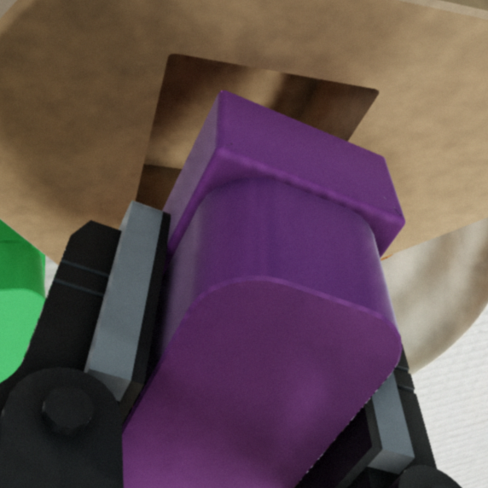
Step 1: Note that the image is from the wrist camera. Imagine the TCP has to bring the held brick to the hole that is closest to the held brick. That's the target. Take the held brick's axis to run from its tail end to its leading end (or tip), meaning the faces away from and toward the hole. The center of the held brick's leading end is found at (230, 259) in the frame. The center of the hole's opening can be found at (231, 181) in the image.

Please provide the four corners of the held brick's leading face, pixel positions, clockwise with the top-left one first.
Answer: (220, 88), (387, 158), (236, 383), (98, 343)
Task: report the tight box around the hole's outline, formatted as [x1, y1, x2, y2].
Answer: [125, 52, 381, 259]
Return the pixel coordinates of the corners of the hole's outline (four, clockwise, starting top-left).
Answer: (168, 52), (381, 90), (269, 259), (125, 245)
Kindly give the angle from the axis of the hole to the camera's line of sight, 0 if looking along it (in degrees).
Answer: 58
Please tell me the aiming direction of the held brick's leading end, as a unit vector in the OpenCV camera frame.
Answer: [-0.04, -0.57, 0.82]
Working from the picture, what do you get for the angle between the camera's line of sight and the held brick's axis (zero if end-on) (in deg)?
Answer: 40
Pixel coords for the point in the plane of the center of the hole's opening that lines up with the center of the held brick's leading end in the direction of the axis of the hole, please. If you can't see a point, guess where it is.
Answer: (230, 179)
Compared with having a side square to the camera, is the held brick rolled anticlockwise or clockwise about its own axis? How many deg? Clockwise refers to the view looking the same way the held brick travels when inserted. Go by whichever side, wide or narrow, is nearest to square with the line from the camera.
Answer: 23° clockwise
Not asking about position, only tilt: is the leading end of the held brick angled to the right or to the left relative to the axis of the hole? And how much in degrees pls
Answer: 1° right
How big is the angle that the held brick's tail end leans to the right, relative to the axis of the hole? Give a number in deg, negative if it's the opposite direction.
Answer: -1
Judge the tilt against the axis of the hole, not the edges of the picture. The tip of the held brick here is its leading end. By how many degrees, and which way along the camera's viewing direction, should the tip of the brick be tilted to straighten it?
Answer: 25° toward the camera
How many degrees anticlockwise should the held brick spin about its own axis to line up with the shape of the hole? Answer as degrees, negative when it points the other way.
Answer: +10
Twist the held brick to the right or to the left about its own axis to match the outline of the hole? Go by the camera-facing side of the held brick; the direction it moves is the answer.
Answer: Left
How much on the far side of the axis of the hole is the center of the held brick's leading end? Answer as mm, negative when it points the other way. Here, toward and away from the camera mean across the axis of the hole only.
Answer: -0.6
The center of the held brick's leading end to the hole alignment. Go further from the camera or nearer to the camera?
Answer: Further
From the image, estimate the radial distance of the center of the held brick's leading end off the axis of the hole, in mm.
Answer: 0.7
